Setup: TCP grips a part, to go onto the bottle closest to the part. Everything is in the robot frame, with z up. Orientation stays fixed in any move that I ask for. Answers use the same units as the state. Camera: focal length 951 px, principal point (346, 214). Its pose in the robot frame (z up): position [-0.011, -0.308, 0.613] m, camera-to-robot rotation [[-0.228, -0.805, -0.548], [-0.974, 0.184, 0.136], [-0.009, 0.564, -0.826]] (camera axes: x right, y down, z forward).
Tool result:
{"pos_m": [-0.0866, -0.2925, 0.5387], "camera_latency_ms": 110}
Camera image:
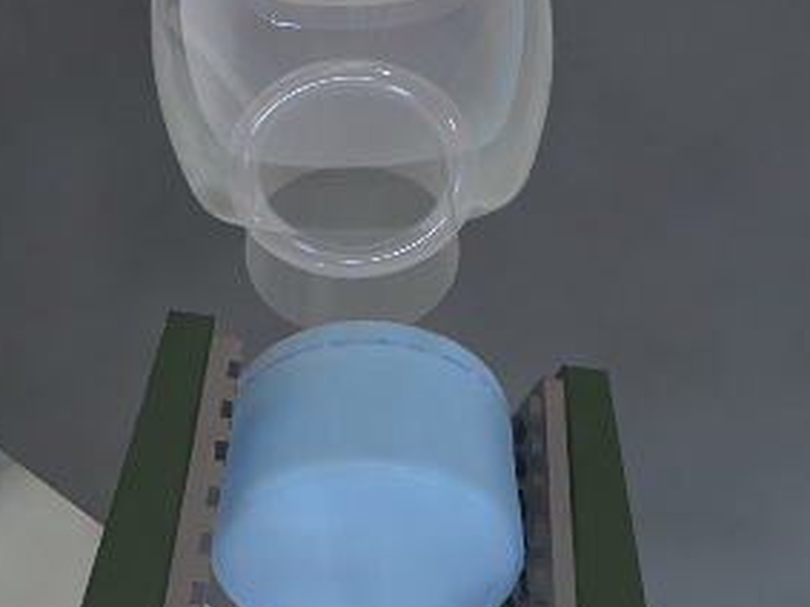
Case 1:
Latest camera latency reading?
110 ms
